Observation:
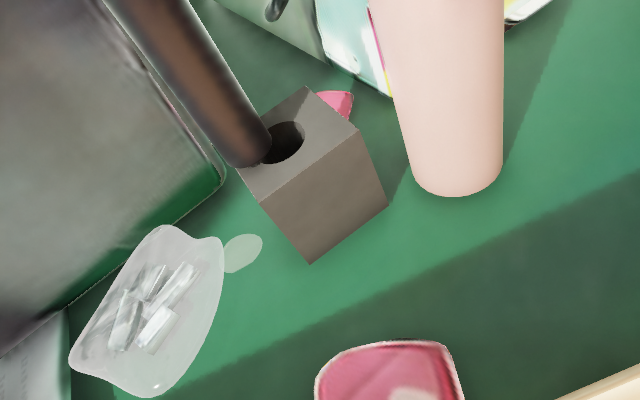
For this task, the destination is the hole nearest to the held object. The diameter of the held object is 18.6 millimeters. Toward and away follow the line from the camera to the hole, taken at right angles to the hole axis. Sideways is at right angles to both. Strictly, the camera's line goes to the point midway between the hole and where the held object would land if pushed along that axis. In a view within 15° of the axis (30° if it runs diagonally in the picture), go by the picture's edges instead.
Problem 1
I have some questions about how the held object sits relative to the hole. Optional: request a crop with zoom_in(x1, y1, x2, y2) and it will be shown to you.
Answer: zoom_in(50, 0, 360, 310)
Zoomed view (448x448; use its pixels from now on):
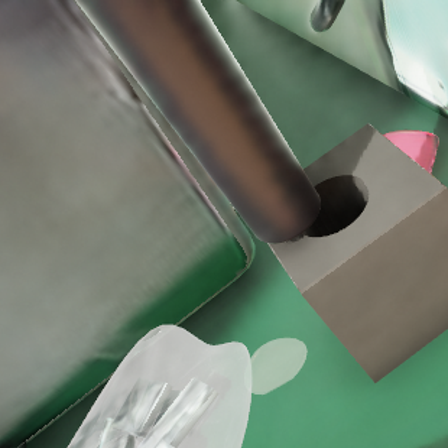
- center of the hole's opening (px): (330, 205)
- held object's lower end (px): (289, 218)
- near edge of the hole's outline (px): (347, 227)
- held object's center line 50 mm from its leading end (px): (160, 30)
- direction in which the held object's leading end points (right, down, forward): [0.37, 0.63, 0.69]
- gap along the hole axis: 1.7 mm
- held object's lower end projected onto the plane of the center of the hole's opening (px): (292, 222)
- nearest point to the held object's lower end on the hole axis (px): (327, 200)
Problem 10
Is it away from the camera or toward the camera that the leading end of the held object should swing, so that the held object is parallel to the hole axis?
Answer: away
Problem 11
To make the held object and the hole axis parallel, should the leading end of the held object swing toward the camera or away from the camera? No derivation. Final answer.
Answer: away
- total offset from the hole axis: 10.8 mm
